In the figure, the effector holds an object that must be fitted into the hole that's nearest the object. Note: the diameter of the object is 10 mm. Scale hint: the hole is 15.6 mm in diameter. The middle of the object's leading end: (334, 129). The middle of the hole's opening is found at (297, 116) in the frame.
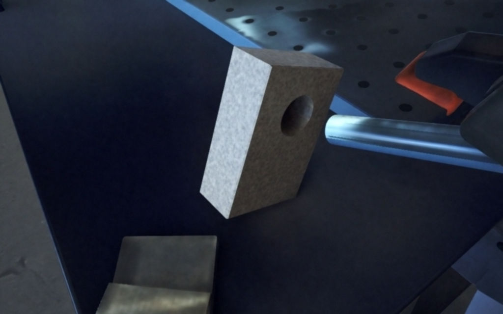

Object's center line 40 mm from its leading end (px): (460, 145)
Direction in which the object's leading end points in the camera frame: [-0.62, -0.16, 0.77]
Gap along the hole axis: 12.0 mm
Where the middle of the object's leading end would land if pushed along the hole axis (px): (308, 114)
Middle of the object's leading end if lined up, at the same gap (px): (323, 132)

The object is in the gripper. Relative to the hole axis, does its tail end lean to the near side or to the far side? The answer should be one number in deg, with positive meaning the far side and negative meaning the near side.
-13

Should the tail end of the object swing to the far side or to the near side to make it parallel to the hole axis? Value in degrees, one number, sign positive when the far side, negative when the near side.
13

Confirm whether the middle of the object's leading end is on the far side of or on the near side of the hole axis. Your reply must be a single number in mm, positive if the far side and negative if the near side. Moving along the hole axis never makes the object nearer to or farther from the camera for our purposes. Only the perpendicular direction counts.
5.1

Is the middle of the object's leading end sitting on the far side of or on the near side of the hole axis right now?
Far side

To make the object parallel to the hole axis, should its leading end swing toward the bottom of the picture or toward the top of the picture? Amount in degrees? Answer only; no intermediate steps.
Up, 18°

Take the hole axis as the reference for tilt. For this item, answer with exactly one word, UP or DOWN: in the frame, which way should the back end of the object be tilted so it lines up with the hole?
DOWN
